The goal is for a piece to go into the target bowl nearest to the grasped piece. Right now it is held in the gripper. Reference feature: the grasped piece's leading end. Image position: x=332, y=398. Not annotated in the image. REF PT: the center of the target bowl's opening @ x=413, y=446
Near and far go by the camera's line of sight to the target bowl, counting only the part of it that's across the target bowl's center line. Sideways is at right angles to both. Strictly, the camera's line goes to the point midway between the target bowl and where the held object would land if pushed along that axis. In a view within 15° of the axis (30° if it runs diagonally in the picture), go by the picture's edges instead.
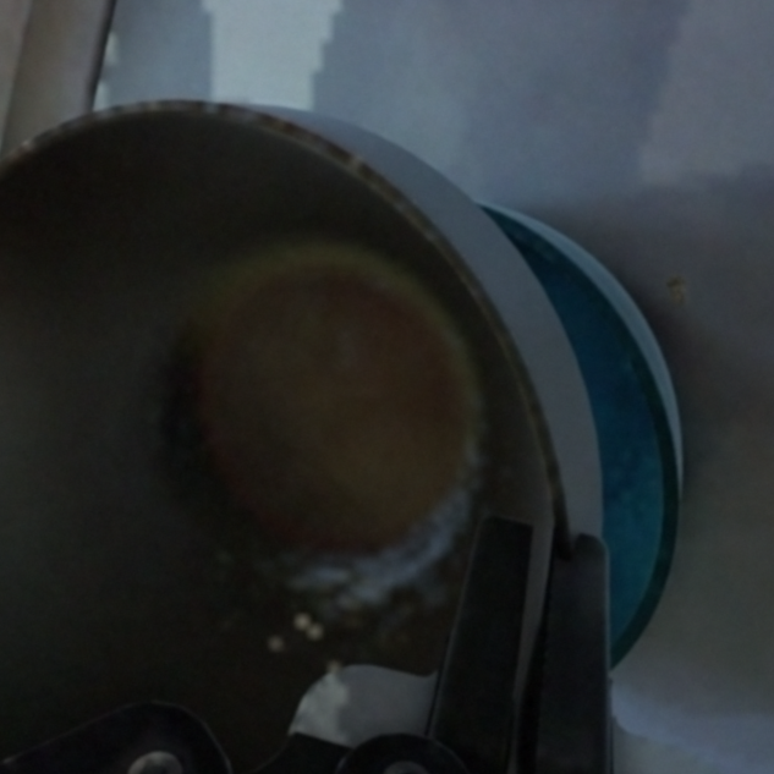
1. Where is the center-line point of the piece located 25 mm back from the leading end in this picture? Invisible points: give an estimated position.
x=275, y=434
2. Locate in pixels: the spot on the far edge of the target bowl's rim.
x=252, y=538
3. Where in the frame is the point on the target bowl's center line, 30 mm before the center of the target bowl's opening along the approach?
x=344, y=494
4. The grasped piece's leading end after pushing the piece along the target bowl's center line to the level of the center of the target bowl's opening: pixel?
x=390, y=370
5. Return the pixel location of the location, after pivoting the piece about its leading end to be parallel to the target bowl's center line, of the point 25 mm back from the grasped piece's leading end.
x=258, y=436
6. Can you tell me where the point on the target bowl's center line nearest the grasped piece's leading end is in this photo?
x=357, y=486
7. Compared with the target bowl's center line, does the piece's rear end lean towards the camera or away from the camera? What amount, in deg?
8° towards
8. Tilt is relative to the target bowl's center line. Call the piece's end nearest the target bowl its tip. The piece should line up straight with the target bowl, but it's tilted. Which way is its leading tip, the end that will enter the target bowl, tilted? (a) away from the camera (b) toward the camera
a
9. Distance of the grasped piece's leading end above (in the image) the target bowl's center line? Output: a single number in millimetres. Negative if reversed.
17
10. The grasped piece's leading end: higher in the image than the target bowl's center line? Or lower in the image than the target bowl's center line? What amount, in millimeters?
17 mm higher
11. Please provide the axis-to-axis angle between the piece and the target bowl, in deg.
9
